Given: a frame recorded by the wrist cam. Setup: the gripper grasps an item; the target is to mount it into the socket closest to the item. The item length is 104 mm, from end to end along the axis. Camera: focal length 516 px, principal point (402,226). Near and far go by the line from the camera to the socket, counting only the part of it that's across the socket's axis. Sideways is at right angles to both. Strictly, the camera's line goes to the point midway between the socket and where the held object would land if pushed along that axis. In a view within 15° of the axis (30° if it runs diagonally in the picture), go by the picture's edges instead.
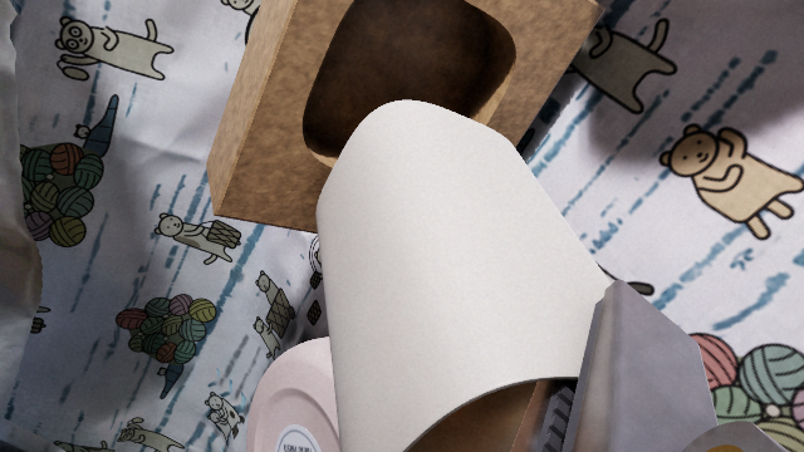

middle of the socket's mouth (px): (412,97)
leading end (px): (415,187)
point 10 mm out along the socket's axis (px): (424,110)
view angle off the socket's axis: 33 degrees
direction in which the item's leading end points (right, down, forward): [-0.21, -0.66, 0.72]
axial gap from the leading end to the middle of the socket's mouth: 7.9 mm
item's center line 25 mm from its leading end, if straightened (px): (443,228)
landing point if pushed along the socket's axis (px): (408,175)
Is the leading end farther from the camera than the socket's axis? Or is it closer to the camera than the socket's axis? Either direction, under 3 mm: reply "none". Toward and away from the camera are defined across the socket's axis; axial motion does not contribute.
farther
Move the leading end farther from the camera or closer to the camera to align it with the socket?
closer
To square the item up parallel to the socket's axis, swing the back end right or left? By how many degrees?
8 degrees right
